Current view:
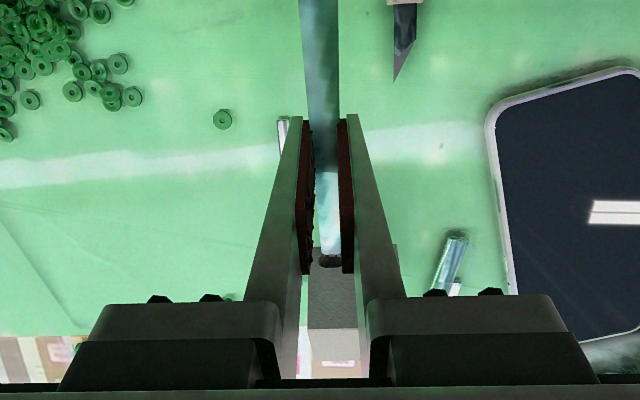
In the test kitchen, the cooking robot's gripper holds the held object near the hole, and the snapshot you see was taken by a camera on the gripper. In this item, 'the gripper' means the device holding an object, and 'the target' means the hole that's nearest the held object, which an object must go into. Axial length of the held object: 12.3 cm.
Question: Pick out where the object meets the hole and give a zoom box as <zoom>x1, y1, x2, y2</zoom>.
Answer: <zoom>270, 200, 370, 300</zoom>
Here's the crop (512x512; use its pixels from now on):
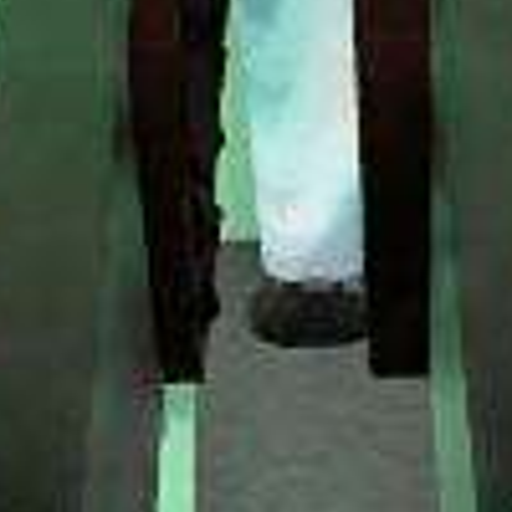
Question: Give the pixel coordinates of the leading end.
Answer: (315,261)
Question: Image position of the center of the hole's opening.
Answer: (313,311)
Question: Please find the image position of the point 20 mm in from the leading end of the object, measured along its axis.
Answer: (308,133)
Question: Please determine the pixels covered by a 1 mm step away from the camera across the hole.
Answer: 10.2
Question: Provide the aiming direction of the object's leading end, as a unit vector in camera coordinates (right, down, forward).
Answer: [0.05, 0.60, 0.80]
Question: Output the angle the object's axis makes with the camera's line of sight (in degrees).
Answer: 30
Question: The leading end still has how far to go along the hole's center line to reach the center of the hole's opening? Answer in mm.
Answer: 4.0 mm
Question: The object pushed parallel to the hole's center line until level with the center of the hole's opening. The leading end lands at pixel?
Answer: (316,284)
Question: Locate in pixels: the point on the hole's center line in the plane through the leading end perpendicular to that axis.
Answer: (312,288)
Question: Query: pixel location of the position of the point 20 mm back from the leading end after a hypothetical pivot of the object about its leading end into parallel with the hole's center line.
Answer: (305,133)
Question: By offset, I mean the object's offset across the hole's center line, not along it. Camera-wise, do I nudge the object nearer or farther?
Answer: nearer
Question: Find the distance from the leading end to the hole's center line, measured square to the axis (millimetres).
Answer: 2.7
